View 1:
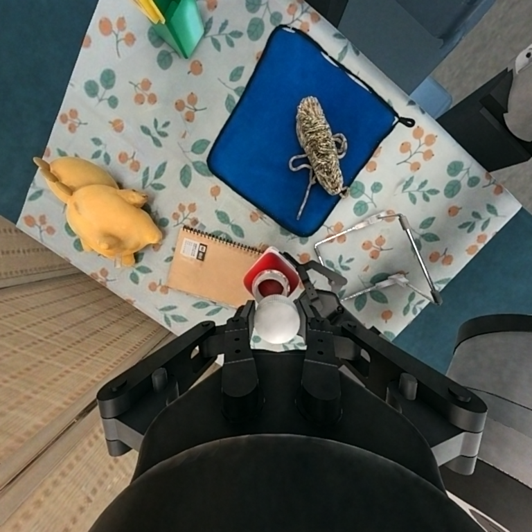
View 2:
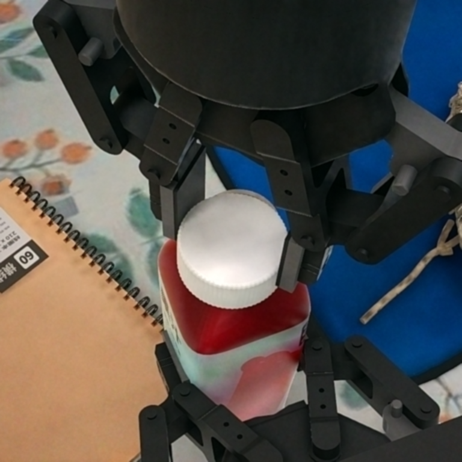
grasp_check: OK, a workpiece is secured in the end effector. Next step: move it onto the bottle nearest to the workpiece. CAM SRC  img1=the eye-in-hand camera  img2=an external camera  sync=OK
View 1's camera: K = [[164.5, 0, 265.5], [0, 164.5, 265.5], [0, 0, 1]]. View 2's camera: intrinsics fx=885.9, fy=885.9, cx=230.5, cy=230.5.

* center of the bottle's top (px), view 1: (270,293)
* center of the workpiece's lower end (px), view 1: (276,314)
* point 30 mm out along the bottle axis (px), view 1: (269,306)
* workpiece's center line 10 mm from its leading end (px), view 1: (276,319)
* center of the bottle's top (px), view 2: (238,223)
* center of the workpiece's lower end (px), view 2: (231,260)
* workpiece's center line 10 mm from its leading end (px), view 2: (232,247)
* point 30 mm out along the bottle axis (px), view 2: (242,182)
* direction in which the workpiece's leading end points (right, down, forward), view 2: [-0.04, 0.52, 0.85]
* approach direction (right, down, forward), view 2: [-0.04, 0.50, 0.86]
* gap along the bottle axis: 6.3 mm
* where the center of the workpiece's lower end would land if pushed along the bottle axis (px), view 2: (230,268)
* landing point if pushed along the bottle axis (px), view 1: (276,311)

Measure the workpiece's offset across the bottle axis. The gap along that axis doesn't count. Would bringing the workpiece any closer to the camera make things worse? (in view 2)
Yes

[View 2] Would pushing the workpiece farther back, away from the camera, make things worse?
No

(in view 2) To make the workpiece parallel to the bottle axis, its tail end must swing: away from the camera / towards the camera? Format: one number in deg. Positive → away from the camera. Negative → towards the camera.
-1.1

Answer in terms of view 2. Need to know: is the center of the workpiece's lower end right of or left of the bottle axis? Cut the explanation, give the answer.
left

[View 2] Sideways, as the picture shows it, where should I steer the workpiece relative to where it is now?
Further right

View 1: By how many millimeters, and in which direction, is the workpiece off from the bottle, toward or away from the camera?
19.2 mm away from the camera
